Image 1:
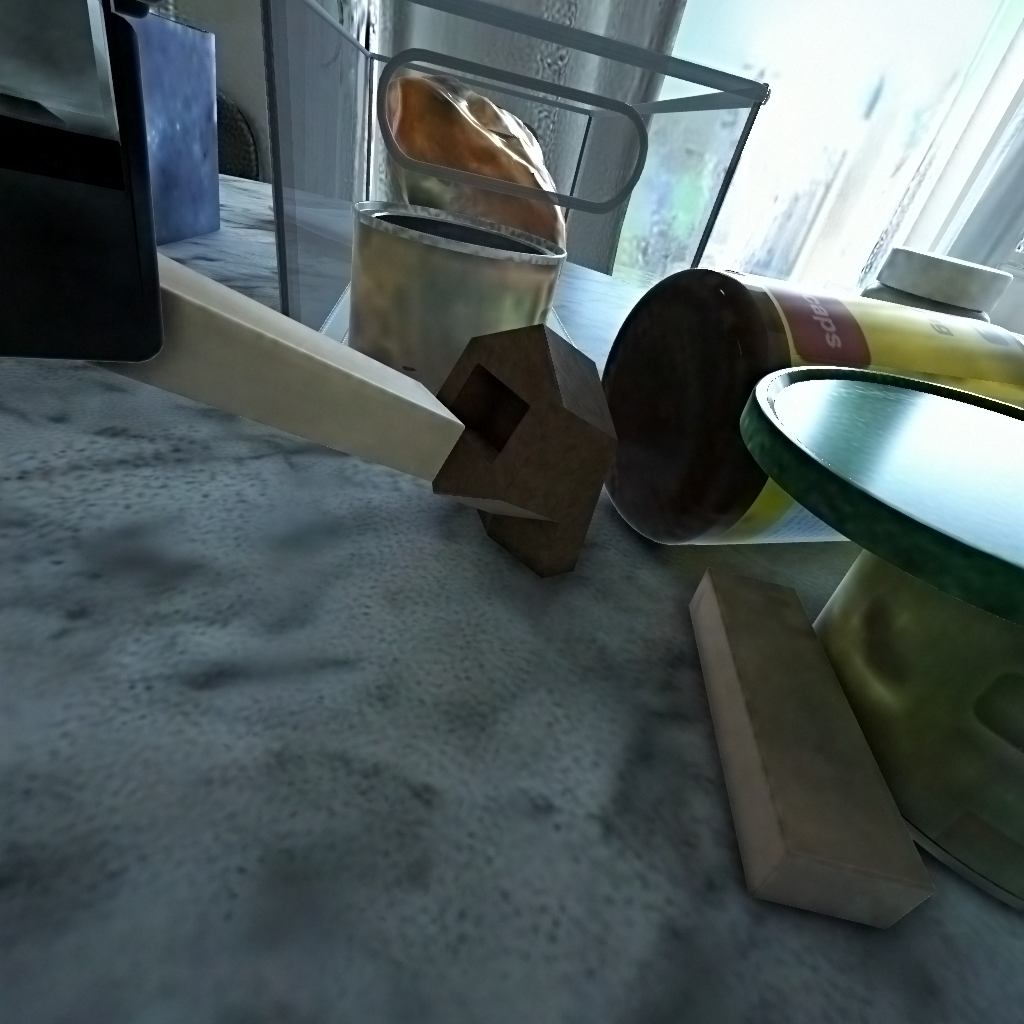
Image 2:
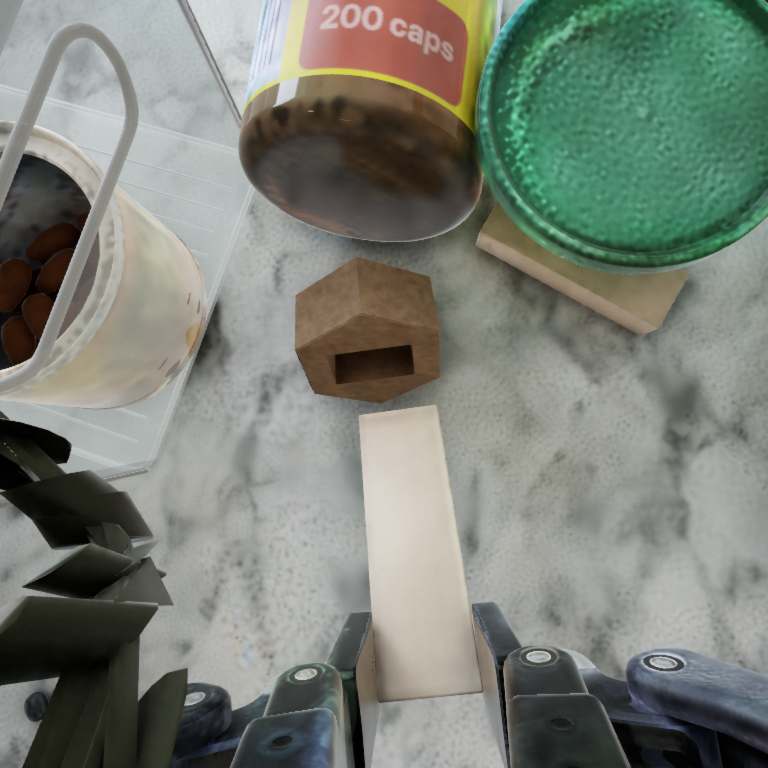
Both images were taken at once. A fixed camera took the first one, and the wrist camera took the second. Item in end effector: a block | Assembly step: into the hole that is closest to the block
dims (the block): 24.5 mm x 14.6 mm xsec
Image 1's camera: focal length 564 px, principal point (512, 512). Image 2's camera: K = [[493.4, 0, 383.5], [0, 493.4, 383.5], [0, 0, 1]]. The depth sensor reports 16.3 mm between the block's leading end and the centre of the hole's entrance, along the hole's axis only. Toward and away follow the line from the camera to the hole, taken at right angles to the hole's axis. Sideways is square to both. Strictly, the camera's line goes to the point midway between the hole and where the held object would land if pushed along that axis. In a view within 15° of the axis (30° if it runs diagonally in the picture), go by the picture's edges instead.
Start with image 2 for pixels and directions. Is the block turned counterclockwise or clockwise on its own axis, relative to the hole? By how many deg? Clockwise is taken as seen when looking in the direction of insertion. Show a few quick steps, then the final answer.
Across its leading end, its midline runs from (362, 424) to (437, 414)
Matched to the hole, that would run from (361, 424) to (437, 415)
So it's rolled about 1° counterclockwise
So: Counterclockwise, 1 degree
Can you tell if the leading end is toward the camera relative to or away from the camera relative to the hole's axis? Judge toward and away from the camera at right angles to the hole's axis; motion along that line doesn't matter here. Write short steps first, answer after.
Image 2: leading end at (399, 419), hole at (372, 365)
Image 1: leading end at (426, 430), hole at (484, 411)
Let g be the gap along the axis, d the offset away from image 2's camera, and s the offset to the right in image 2
s ≈ 6.9 mm
In image 2 it looks 18.2 mm out along the axis: 0.82 g + 0.57 d - 0.01 s = 18.2
In image 1 it looks 9.8 mm across the axis (down is positive): 0.98 d + 0.22 s = 9.8
Solving: g = 16.4 mm, d = 8.5 mm
So: Away
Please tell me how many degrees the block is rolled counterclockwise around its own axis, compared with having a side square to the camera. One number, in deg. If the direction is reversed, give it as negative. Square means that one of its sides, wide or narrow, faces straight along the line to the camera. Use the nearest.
3
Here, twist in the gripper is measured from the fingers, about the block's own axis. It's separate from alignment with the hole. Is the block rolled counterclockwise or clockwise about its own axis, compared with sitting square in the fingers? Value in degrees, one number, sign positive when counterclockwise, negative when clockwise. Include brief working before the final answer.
Across its leading end, its midline runs from (362, 424) to (437, 414)
Square in the fingers, that would run from (361, 424) to (437, 415)
So it's rolled about 2° counterclockwise
So: 2
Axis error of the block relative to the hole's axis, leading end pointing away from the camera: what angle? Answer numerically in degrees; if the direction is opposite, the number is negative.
-1
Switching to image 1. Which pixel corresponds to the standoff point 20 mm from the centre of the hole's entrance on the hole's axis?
(422, 379)
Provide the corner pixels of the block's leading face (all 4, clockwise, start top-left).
(420, 382), (467, 426), (432, 483), (391, 433)
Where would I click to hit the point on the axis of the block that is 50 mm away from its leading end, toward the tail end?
(191, 330)
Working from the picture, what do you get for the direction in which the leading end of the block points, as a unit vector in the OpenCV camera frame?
[0.68, 0.23, 0.70]
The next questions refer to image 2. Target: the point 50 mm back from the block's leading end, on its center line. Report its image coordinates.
(418, 585)
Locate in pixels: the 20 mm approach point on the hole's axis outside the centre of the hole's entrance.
(377, 419)
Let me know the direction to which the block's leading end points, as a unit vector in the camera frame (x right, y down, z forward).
[-0.09, -0.85, 0.53]
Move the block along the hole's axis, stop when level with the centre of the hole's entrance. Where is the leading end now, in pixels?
(394, 377)
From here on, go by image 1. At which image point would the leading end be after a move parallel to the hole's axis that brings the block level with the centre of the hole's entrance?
(477, 452)
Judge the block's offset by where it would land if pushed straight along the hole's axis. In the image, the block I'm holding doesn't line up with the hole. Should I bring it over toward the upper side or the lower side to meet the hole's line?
upper
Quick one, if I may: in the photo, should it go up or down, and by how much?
Up, 10.1 mm
